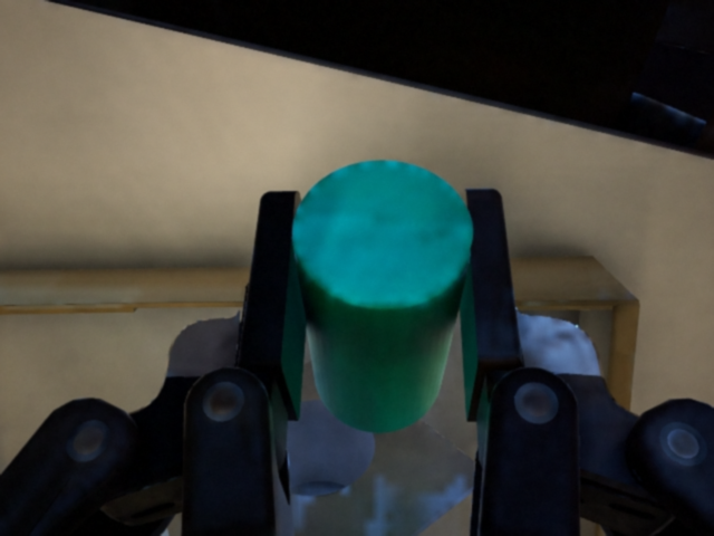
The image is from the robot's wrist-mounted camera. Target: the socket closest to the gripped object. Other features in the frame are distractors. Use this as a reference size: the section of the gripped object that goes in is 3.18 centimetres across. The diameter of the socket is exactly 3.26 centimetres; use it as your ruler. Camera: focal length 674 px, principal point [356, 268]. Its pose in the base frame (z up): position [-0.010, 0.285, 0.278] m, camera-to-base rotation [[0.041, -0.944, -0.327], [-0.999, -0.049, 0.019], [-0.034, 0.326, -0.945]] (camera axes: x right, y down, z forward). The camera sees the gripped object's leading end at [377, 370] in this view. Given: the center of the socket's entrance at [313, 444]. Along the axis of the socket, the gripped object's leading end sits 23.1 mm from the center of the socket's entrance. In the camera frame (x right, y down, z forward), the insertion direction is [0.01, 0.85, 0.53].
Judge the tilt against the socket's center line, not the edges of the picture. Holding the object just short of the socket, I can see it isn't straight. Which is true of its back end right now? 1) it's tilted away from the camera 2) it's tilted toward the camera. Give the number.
2
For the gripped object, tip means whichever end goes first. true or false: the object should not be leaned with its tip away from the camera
true
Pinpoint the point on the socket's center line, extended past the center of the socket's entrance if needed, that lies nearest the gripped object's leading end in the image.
[309, 376]
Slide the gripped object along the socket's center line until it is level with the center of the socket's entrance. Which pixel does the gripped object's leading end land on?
[377, 437]
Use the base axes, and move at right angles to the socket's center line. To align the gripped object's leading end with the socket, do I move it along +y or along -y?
+y
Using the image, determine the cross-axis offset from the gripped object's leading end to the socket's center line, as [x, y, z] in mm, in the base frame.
[-1.3, 16.5, 2.7]
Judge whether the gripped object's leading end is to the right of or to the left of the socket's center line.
Right
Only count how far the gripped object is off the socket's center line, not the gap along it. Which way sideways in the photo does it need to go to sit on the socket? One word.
left
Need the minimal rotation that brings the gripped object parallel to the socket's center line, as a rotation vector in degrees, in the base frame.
[-1, 26, 1]
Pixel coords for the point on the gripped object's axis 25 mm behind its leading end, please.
[379, 322]
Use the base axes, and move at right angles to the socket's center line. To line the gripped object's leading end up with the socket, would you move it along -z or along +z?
+z
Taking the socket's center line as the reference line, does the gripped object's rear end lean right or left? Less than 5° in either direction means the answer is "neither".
neither
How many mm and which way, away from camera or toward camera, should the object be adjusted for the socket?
2 mm toward the camera.
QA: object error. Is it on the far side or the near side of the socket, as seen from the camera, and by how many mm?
Far side, 2 mm
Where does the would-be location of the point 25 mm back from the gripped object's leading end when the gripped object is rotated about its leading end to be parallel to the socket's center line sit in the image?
[378, 285]
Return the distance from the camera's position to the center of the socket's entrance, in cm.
18.2 cm
